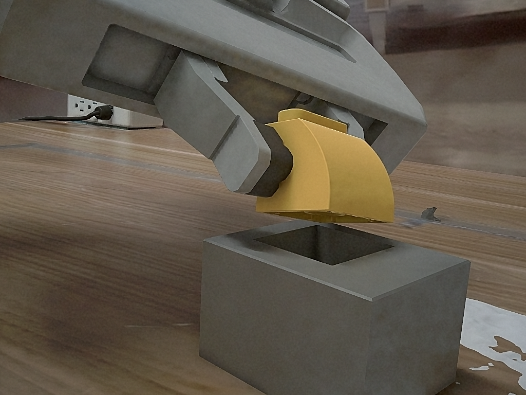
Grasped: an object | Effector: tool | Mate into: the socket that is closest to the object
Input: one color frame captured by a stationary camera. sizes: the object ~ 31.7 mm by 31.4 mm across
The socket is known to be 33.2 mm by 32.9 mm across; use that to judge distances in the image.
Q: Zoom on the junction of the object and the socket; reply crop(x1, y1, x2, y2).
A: crop(150, 30, 420, 300)
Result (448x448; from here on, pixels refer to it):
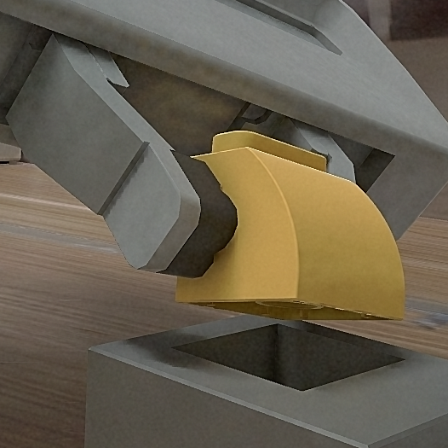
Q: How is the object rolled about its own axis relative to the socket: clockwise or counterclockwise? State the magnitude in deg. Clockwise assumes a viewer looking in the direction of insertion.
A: 4° clockwise
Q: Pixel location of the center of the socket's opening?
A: (288, 353)
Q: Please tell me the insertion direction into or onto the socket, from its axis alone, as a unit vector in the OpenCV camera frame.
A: [-0.06, 0.98, 0.21]
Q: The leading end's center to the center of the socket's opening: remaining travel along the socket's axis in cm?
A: 0.89 cm
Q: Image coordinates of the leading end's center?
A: (288, 311)
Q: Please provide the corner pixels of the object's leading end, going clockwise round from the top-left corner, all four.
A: (174, 301), (296, 299), (404, 320), (283, 320)
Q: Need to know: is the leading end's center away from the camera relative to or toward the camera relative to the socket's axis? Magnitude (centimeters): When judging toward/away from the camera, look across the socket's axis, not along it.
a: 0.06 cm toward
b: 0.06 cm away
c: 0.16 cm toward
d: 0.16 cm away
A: c
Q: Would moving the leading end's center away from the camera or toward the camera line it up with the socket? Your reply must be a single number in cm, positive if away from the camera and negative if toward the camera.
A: 0.16
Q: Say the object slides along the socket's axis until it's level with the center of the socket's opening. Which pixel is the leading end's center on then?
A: (285, 355)
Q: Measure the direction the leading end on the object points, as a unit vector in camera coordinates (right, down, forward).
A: [-0.09, 0.99, -0.12]
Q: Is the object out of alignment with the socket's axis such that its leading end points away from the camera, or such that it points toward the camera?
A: Toward
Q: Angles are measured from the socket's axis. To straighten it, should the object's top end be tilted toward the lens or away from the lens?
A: Toward the lens, 19 degrees.
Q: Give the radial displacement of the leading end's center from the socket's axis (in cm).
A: 0.17
